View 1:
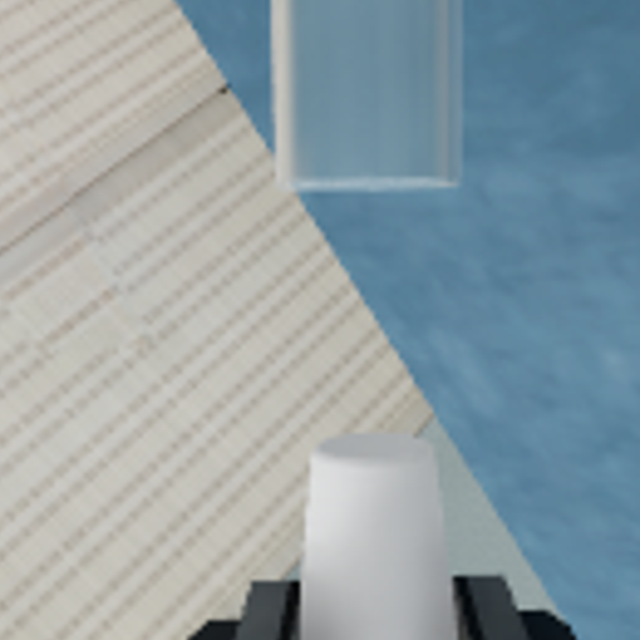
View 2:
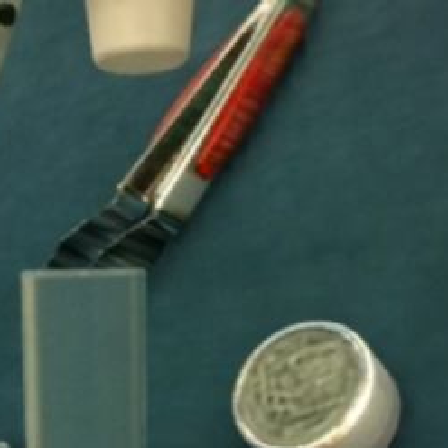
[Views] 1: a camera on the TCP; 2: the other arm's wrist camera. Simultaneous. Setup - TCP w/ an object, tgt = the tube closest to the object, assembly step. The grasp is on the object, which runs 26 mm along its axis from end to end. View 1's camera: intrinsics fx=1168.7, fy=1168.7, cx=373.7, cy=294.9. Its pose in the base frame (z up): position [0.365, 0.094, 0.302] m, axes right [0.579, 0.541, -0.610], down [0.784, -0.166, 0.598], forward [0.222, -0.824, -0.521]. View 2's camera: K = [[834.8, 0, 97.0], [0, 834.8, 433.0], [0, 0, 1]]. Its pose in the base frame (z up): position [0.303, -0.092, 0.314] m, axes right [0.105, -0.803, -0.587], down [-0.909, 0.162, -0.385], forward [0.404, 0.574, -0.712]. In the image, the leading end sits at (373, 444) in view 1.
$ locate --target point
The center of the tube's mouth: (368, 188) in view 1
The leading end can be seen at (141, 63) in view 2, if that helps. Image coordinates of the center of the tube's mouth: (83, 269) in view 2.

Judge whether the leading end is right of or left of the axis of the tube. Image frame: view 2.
Right
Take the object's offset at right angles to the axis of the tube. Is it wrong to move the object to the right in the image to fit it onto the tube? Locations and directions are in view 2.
Yes
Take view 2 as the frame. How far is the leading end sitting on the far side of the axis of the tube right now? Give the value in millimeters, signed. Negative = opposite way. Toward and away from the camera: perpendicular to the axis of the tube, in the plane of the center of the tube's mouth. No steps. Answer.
0.6
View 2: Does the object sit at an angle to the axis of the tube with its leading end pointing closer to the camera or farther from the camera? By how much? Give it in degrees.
0°
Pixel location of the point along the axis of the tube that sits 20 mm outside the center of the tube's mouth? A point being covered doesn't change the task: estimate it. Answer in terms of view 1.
(369, 361)
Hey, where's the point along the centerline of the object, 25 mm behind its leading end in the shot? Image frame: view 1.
(376, 636)
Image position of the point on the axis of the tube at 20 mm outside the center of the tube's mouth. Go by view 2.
(80, 144)
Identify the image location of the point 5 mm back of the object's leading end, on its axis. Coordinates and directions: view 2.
(140, 30)
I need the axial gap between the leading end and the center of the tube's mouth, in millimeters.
32.3 mm
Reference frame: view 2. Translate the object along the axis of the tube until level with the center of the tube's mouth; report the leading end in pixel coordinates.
(142, 268)
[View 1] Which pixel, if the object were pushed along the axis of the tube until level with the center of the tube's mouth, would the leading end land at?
(370, 185)
